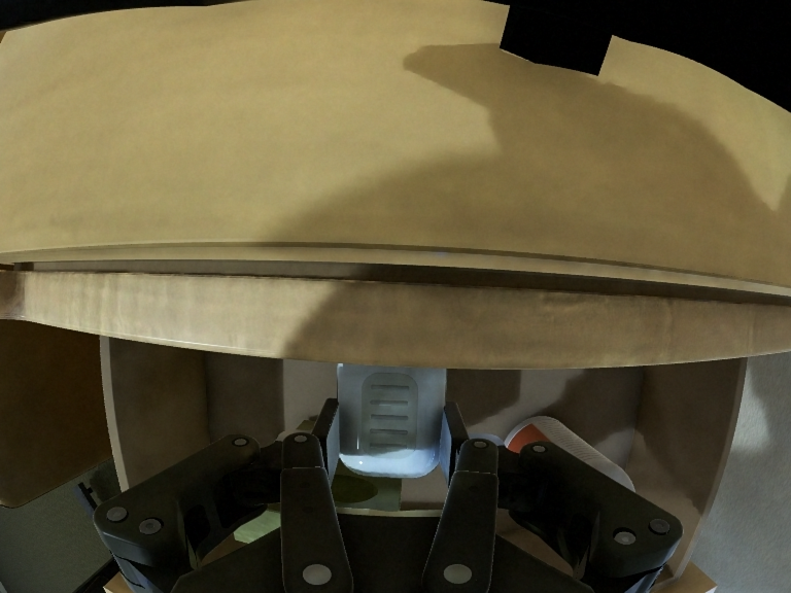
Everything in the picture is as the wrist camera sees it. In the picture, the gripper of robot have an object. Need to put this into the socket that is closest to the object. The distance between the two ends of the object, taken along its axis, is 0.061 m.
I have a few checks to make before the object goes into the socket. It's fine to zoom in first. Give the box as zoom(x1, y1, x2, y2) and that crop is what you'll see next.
zoom(240, 223, 610, 593)
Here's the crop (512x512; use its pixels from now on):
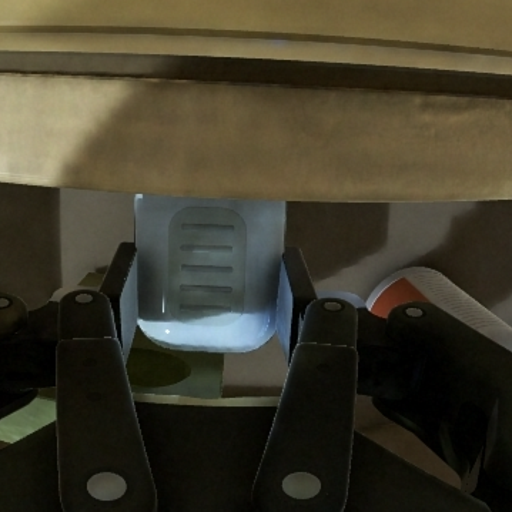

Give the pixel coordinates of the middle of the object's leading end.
[206, 349]

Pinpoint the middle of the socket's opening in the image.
[114, 363]

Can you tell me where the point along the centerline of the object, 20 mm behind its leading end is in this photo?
[207, 292]

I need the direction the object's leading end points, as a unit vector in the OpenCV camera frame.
[-0.03, 1.00, -0.08]

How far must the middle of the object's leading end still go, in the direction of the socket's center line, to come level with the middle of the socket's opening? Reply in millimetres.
3.8 mm

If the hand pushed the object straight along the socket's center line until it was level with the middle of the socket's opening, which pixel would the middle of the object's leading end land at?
[205, 359]

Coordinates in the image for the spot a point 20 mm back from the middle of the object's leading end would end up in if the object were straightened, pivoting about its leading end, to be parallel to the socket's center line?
[209, 293]

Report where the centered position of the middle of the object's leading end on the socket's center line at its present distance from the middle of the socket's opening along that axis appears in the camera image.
[114, 353]

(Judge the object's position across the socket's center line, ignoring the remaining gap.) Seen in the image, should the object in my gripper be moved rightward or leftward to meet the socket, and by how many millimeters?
Leftward, 28.6 mm

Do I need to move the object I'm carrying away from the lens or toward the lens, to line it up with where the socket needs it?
I need to move it toward the lens.

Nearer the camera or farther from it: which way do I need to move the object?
Nearer the camera.

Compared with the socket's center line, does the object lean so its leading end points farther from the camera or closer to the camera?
Closer
